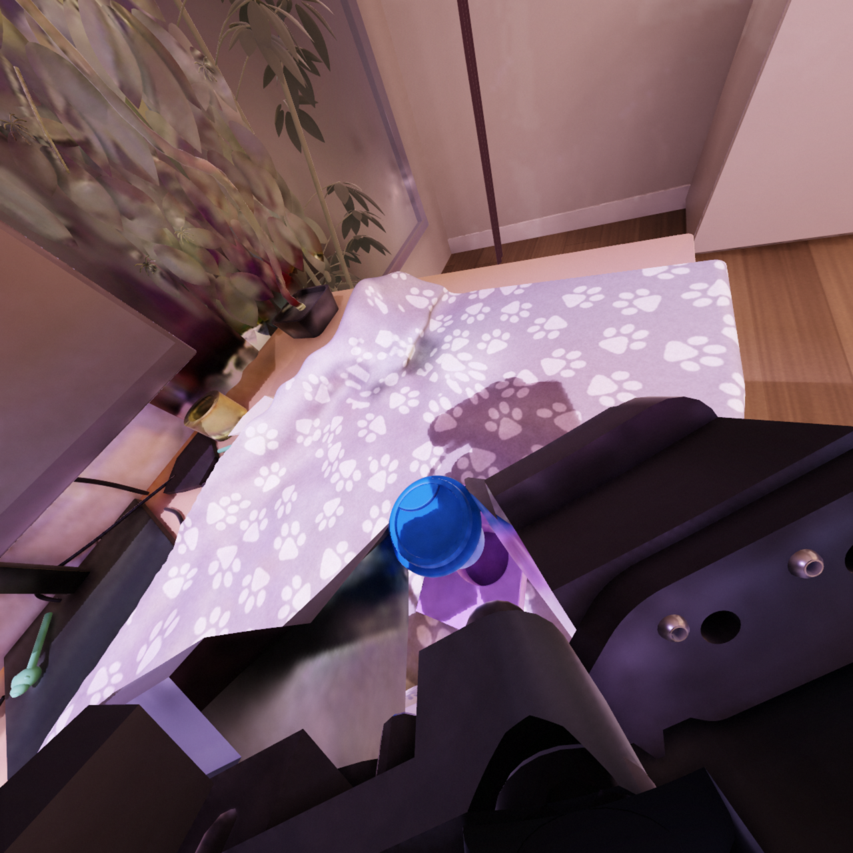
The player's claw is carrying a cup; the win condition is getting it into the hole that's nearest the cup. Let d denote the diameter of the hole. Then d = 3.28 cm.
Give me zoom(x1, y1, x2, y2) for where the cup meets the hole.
zoom(400, 480, 530, 610)
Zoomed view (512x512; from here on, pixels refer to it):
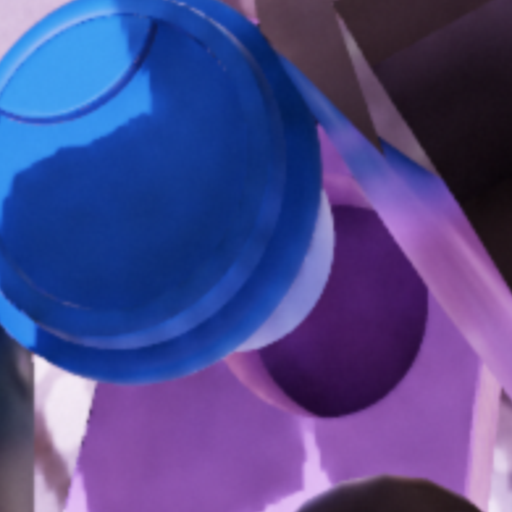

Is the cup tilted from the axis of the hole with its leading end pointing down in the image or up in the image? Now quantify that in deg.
0°

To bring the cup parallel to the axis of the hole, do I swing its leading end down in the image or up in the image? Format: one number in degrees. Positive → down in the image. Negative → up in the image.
0

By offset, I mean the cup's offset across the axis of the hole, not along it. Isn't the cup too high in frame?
Yes

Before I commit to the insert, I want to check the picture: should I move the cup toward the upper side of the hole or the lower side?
Move it toward the lower side in the picture.
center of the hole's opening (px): (310, 286)
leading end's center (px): (231, 235)
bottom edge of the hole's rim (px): (323, 418)
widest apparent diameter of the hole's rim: 249 px
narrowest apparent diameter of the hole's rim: 222 px
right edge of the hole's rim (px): (427, 280)
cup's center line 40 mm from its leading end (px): (124, 162)
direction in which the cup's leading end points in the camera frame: [0.36, 0.51, 0.78]
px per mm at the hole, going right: 6.8
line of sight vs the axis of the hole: 13°
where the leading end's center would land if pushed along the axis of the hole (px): (276, 264)
